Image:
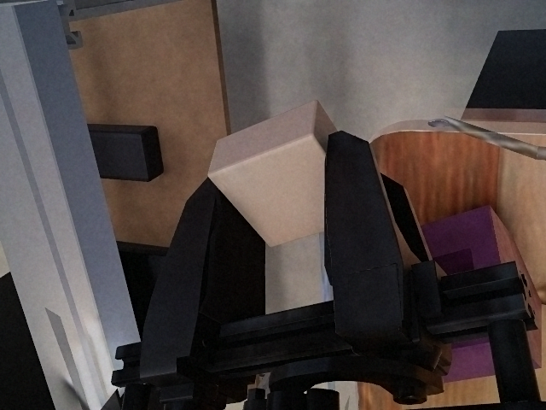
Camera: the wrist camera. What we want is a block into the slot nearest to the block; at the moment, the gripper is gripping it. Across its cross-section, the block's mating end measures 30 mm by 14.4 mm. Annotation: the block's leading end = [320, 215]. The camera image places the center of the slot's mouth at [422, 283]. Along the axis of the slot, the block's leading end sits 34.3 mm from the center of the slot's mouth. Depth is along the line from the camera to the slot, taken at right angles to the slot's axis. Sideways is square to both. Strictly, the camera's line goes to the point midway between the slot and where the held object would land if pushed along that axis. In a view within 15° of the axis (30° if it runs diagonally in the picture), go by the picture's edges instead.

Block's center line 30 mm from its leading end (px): [261, 139]
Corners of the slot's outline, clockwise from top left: [373, 273], [470, 247], [478, 295], [376, 318]
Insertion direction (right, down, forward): [0.58, 0.49, 0.65]
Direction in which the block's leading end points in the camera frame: [0.52, 0.62, 0.58]
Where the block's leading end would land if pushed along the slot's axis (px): [378, 268]
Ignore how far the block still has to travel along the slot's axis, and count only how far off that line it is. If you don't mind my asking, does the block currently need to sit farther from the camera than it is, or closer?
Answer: closer
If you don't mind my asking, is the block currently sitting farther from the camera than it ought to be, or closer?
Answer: farther
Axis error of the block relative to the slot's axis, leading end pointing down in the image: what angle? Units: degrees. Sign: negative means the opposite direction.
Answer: 8
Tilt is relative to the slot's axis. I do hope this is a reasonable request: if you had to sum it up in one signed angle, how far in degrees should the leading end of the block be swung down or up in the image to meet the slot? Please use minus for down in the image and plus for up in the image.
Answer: +8°
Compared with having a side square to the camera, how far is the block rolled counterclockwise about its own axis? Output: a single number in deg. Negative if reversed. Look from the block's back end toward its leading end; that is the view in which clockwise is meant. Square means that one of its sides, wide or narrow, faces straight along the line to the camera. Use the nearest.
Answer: -30
